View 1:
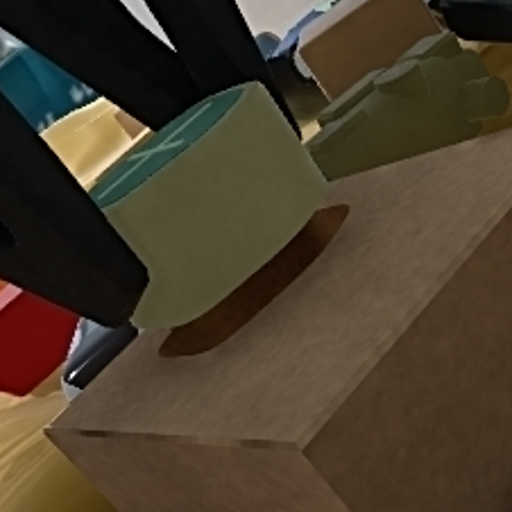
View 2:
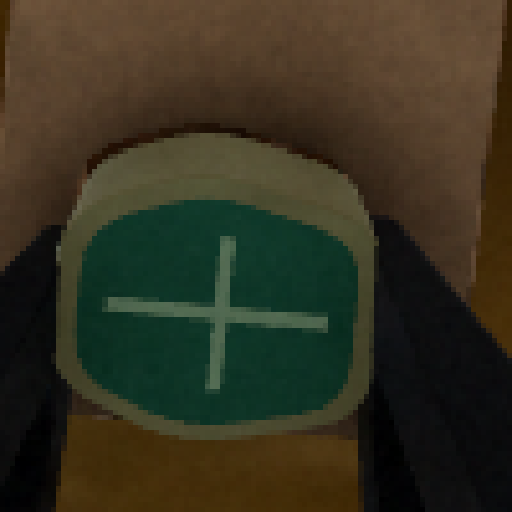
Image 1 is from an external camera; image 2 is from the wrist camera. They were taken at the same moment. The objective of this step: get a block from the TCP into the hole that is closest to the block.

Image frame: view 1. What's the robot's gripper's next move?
Swing the block's back end 3° further from the camera, pivoting on its leading end. Shift the block 1 mm further from the camera. Then slide it straight in.
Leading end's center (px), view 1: (232, 252)
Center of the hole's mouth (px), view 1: (255, 278)
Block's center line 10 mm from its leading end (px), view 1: (186, 190)
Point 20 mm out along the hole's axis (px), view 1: (158, 156)
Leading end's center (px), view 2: (217, 250)
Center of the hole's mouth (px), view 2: (212, 237)
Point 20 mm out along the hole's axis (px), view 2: (210, 324)
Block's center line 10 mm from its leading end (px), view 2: (216, 286)
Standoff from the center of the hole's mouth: 5 mm
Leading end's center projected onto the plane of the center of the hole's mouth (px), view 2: (218, 232)
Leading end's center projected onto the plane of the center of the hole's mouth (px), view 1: (254, 281)
